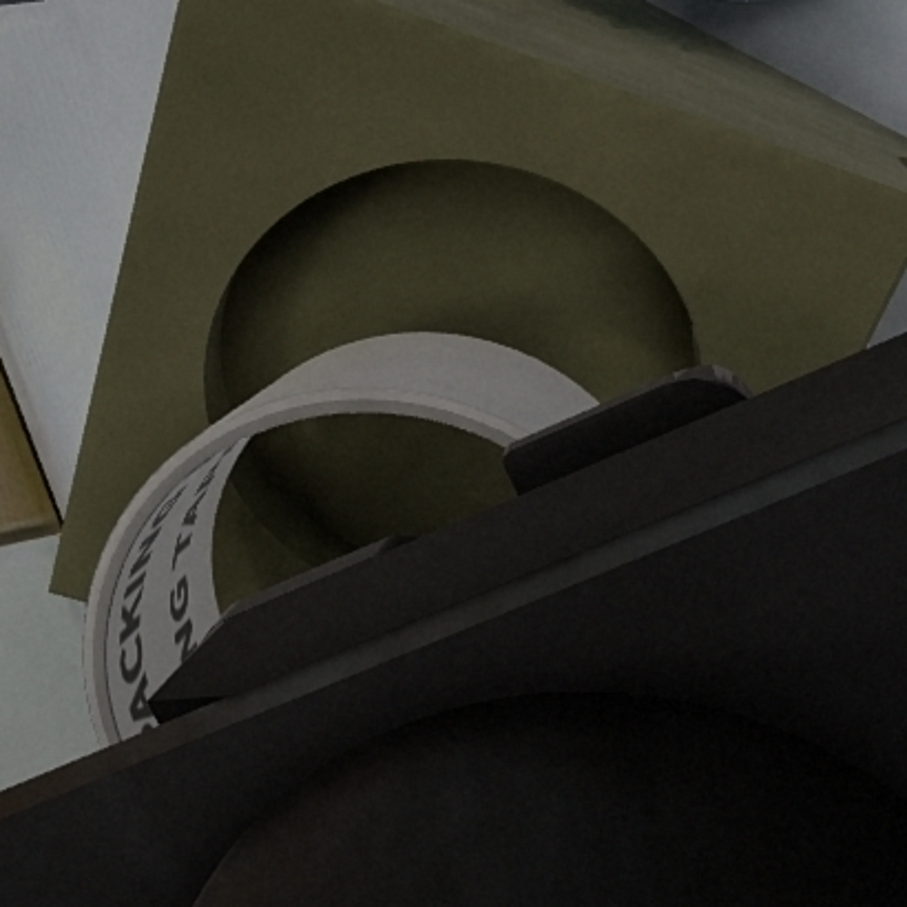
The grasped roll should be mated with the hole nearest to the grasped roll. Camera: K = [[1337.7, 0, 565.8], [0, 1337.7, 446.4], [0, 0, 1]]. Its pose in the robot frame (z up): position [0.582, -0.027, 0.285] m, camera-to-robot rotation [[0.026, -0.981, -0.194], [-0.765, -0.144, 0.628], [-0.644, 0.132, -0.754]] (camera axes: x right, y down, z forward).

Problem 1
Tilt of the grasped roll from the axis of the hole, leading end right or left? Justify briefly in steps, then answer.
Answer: Leading end at (431, 572)
10 mm back along its center line: (421, 593)
If it were straight, that would be at (427, 606)
The difference has a component of 7.5 px left
At about 6.13 px/mm, that's 7.5 / 6.13 = 1.2 mm
Its tail end leans asin(1.2 / 10) = 7° that way, so its leading end points right
Answer: Right
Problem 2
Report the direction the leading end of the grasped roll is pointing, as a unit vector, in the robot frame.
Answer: [0.05, 0.60, -0.80]
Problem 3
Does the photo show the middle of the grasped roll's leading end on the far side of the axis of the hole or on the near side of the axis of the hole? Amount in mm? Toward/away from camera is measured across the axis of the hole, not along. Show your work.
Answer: Leading end at (431, 572), hole at (455, 403)
Gap along the axis ≈ 11.5 mm
Pushed straight in, it lands at (435, 537)
Its miss has a component of 135.0 px to the far side
Scale that way ≈ 5.03 px/mm
Offset = 135.0 / 5.03 = 26.8 mm
Answer: Far side, 26.8 mm
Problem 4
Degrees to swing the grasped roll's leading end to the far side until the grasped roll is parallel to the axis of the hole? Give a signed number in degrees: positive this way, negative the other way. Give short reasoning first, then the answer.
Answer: Leading end at (431, 572)
10 mm back along its center line: (421, 593)
If it were straight, that would be at (427, 606)
The difference has a component of 11.6 px to the near side
At about 5.06 px/mm, that's 11.6 / 5.06 = 2.3 mm
Its tail end leans asin(2.3 / 10) = 13° that way, so its leading end points to the far side
Answer: -13
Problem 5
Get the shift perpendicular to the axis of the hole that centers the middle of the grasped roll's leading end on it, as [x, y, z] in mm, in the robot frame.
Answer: [25.5, -7.9, 3.1]
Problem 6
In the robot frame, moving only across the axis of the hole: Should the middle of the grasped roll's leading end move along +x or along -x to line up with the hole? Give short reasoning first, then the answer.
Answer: Move right ≈ 1.2 mm, along [-0.09, -0.72, -0.69]
Move to the far side ≈ -26.9 mm, along [-0.95, 0.26, -0.15]
x: 1.2 × -0.09 + -26.9 × -0.95 = 25.4 mm
Answer: +x
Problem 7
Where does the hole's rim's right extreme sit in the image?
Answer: (699, 429)
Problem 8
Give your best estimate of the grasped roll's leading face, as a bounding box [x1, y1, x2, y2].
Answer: [194, 332, 674, 793]
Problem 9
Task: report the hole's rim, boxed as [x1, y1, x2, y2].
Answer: [203, 160, 702, 608]
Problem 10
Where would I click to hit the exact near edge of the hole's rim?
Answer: (480, 161)
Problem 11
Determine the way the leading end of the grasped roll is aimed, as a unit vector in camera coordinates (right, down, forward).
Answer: [0.06, -0.24, 0.97]
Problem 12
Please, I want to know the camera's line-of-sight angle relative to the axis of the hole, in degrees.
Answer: 26°
